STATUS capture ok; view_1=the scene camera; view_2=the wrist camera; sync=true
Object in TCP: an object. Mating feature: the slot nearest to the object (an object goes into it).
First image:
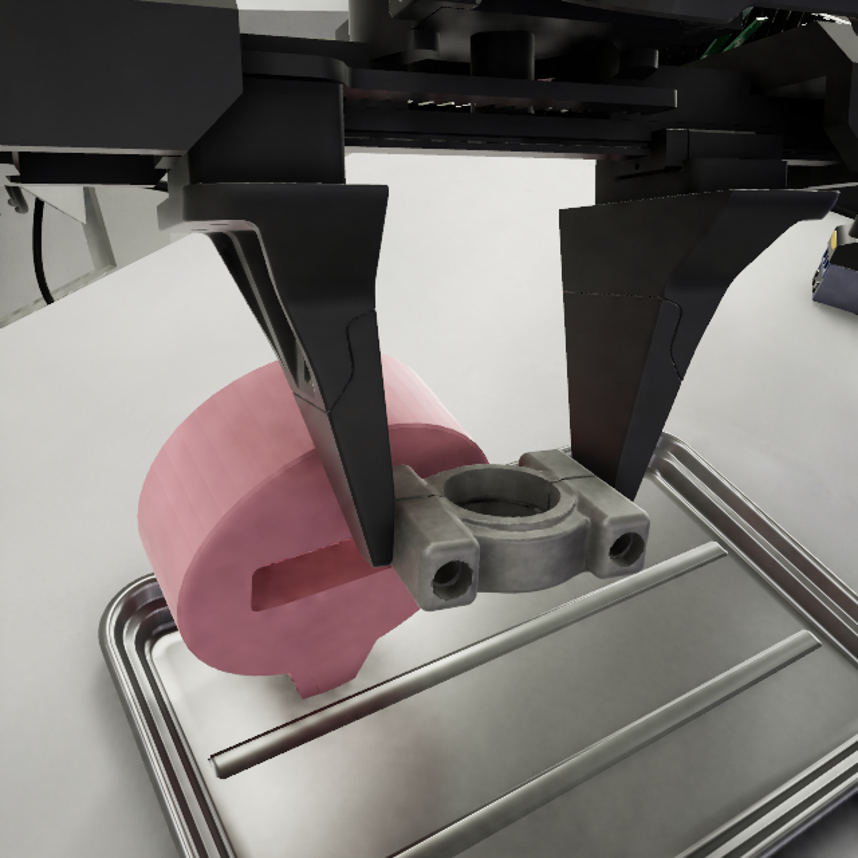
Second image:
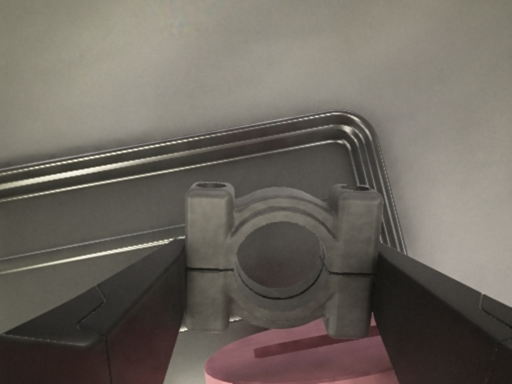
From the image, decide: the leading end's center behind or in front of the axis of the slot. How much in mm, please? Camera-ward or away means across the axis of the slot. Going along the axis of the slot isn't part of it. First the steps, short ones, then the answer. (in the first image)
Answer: The first image: leading end at (461, 482), slot at (349, 561)
The second image: leading end at (276, 326), slot at (325, 339)
Let g be the gap along the axis, d the offset away from the first image's camera, and s the offset to the right in the first image
s ≈ 32.1 mm
In the first image it looks -1.2 mm out along the axis: 0.83 g + 0.55 d - 0.05 s = -1.2
In the second image it looks -12.3 mm across the axis (right is positive): -0.64 d - 0.77 s = -12.3
Solving: g = 13.3 mm, d = -19.4 mm
Answer: In front, 19.4 mm
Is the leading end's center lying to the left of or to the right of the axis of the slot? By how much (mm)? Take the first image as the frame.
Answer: Right, 32.1 mm
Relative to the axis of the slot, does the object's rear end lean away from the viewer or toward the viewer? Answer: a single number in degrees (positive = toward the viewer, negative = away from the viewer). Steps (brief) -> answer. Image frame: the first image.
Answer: If it were straight, the object would be seen about 57° from end-on
It's seen about 33° from end-on
Its rear end leans 57 - 33 = 24° toward the viewer, so its leading end points away from the viewer
Answer: 24
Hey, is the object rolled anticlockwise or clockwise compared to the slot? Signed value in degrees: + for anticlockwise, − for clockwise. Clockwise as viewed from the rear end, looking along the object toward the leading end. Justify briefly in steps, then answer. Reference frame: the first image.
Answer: Across its leading end, its midline runs from (359, 495) to (554, 471)
Matched to the slot, that would run from (359, 499) to (554, 467)
So it's rolled about 3° clockwise
Answer: -3
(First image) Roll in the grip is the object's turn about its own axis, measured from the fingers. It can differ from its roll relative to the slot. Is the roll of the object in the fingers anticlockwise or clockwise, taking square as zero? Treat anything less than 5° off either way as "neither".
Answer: neither
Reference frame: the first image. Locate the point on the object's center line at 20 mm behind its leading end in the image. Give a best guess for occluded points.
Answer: (499, 520)
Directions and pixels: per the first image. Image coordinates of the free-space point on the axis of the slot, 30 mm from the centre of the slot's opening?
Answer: (407, 654)
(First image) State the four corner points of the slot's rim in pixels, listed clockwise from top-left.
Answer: (252, 569), (441, 509), (431, 554), (250, 616)
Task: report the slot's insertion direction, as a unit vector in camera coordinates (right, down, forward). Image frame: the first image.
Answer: [-0.50, -0.62, 0.61]
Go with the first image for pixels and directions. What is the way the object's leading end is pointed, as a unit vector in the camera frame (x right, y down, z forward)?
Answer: [-0.36, -0.34, 0.87]
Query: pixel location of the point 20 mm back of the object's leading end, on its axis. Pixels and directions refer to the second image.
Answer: (280, 256)
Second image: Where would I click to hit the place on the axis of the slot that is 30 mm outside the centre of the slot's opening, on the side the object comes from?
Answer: (309, 254)
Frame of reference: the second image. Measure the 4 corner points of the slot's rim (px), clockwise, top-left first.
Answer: (253, 347), (386, 322), (405, 330), (254, 359)
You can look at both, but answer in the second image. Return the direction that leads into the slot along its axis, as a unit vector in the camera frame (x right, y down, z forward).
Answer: [0.17, 0.97, -0.16]
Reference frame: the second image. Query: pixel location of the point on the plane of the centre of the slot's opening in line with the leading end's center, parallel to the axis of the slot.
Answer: (285, 376)
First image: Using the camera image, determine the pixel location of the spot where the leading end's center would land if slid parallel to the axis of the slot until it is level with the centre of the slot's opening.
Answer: (432, 446)
